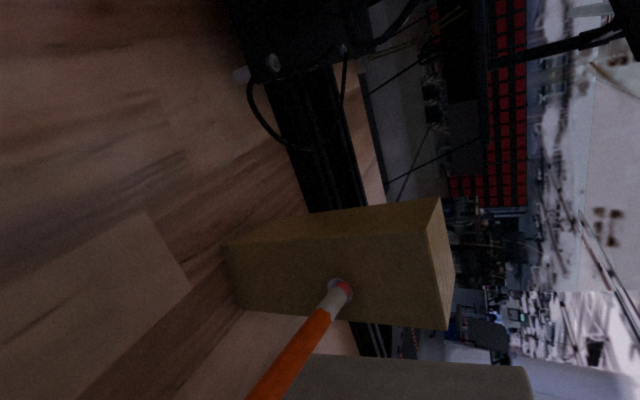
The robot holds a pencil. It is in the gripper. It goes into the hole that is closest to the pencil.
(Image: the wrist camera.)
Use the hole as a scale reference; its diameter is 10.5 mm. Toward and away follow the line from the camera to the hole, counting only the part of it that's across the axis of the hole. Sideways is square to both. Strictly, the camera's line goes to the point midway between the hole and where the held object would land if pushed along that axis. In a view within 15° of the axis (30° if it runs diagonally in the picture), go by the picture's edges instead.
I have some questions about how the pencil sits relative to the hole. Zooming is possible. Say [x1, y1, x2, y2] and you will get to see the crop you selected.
[280, 250, 380, 350]
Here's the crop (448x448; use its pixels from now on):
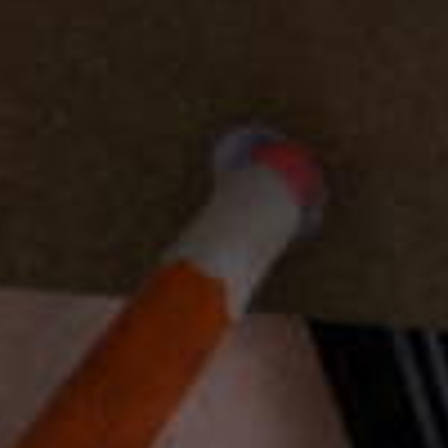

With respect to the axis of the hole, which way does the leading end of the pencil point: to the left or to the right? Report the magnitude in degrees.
left, 0.1°

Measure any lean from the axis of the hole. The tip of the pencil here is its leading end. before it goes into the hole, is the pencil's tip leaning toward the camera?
no

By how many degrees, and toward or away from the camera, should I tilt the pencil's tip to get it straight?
2.7 degrees, toward the camera.

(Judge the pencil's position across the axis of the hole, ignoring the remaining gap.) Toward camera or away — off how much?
6.2 mm toward the camera.

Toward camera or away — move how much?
6.2 mm away from the camera.

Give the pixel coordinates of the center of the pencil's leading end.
[286, 167]

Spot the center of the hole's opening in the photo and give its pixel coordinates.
[267, 183]

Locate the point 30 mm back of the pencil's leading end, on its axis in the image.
[118, 399]

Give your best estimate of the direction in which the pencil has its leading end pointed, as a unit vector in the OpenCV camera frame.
[0.45, -0.26, 0.85]

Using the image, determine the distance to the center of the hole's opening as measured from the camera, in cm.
12.3 cm

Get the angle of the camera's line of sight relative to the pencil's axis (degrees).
39.4°

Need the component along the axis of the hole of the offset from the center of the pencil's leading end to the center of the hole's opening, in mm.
3.5 mm

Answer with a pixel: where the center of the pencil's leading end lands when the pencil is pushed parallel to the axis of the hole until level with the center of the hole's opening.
[302, 146]
